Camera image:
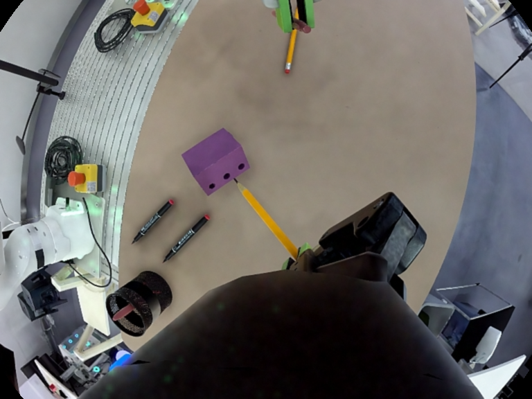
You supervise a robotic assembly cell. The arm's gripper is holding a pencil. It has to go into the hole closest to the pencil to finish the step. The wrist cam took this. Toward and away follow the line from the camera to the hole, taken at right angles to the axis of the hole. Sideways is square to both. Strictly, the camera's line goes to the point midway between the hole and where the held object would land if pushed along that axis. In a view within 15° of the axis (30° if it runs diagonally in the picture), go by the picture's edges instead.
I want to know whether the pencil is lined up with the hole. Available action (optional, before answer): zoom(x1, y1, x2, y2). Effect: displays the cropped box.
zoom(180, 120, 280, 220)
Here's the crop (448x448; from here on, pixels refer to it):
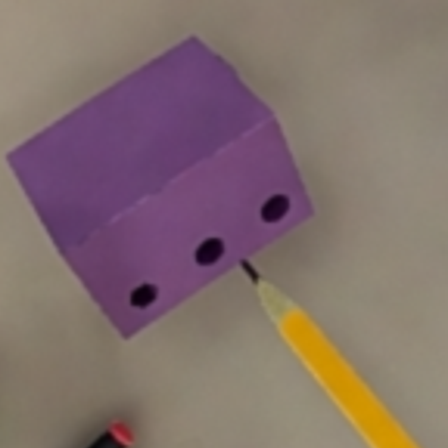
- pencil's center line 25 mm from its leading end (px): [290, 320]
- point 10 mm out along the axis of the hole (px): [227, 273]
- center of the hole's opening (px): [210, 251]
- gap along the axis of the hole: 11 mm

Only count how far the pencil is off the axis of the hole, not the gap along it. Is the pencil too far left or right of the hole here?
right

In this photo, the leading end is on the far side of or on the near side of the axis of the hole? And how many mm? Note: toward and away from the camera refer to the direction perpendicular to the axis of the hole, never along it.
2 mm to the near side
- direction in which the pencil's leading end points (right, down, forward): [-0.55, -0.62, 0.56]
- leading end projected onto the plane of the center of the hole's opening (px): [222, 236]
